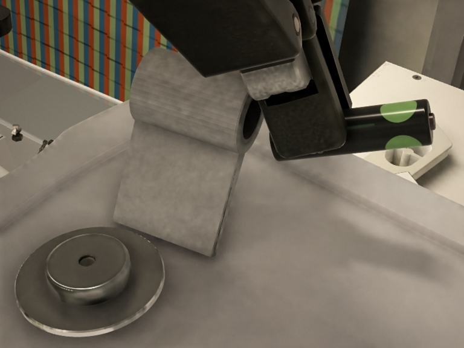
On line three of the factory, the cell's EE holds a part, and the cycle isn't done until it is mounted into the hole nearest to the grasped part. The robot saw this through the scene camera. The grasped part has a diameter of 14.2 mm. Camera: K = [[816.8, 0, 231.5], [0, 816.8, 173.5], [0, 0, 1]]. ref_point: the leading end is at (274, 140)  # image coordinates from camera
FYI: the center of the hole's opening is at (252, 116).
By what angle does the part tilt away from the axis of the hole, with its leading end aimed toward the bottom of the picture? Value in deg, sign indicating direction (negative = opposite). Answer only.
23

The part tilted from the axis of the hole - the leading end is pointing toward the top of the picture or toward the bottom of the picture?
Down

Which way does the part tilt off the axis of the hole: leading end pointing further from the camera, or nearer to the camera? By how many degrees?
Further, 2°

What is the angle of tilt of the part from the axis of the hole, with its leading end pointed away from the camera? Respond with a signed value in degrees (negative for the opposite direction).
2

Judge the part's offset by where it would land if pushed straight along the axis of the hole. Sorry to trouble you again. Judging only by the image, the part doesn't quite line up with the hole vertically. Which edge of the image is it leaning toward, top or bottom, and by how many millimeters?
Bottom, 5.1 mm

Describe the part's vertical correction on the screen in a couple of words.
Move it up

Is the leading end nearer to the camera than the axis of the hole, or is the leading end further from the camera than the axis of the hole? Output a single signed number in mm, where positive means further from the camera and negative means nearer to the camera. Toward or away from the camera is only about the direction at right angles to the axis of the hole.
5.3

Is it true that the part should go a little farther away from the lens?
No

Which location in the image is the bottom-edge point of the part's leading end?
(276, 161)

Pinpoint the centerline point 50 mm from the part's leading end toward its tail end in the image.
(432, 121)

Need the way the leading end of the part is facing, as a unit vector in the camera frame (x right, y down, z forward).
[-0.94, 0.10, 0.32]

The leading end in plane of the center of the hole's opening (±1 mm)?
No

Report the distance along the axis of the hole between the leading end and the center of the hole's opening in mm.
7.7 mm

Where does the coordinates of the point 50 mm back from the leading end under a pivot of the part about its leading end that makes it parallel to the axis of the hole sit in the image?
(425, 187)

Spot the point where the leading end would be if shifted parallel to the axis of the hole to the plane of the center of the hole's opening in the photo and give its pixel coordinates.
(252, 133)
